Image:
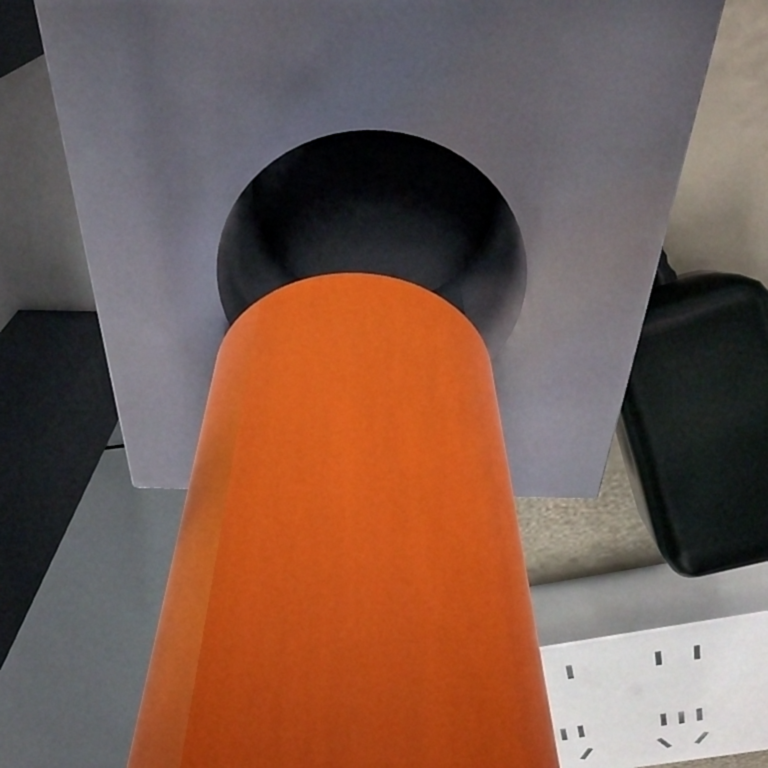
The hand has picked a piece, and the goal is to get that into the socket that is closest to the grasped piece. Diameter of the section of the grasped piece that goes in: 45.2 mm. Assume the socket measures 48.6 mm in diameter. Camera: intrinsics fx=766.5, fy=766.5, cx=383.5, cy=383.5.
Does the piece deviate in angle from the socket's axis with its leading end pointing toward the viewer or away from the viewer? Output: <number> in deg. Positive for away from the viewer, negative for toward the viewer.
-9
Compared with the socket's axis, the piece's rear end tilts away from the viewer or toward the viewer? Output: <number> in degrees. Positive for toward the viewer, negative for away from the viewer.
-9
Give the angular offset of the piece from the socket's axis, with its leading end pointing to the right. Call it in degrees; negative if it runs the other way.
-1
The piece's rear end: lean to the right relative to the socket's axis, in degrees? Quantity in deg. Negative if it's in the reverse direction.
1
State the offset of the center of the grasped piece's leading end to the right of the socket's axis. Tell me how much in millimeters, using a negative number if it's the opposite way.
-2.3
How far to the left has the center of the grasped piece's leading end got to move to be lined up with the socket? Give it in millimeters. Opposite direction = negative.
-2.3
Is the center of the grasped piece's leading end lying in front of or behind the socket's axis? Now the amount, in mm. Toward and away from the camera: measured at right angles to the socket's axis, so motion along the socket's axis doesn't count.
Behind, 15.6 mm
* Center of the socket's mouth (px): [371, 285]
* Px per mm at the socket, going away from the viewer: 5.6
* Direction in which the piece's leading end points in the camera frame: [-0.01, -0.69, 0.73]
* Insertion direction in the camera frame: [-0.01, -0.56, 0.83]
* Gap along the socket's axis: 5.0 mm
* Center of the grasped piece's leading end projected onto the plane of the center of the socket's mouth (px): [355, 366]
